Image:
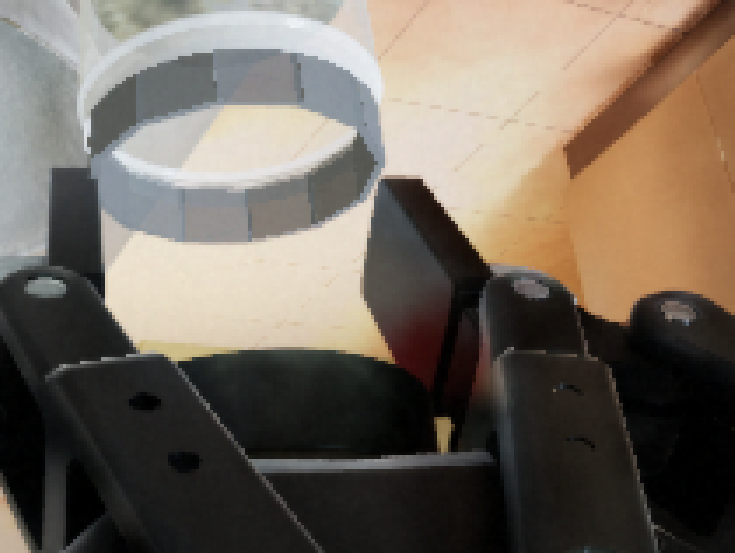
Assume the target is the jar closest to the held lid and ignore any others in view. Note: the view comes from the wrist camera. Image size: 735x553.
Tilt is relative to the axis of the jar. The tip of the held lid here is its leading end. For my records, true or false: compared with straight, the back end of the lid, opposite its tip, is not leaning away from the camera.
True
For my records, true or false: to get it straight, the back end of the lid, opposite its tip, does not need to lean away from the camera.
False
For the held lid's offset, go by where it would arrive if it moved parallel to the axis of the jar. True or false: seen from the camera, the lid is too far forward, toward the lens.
False
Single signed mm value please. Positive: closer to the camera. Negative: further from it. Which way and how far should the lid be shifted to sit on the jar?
6.4
